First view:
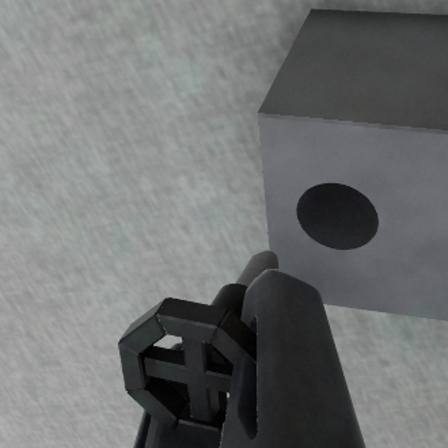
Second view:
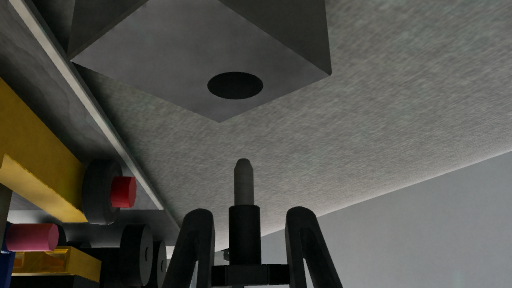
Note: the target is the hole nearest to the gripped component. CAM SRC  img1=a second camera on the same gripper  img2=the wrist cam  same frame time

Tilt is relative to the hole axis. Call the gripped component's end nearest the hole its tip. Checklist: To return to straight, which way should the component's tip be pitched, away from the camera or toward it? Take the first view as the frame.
The tip should be pitched 2° toward the camera.

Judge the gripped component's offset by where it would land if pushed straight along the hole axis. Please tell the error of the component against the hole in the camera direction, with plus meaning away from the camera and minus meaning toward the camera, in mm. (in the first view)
-1.3 mm

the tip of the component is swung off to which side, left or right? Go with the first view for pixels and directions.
right

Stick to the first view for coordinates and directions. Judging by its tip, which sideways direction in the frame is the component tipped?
Right

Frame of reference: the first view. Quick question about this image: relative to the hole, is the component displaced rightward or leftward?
It's displaced leftward.

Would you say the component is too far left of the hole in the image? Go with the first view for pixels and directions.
Yes
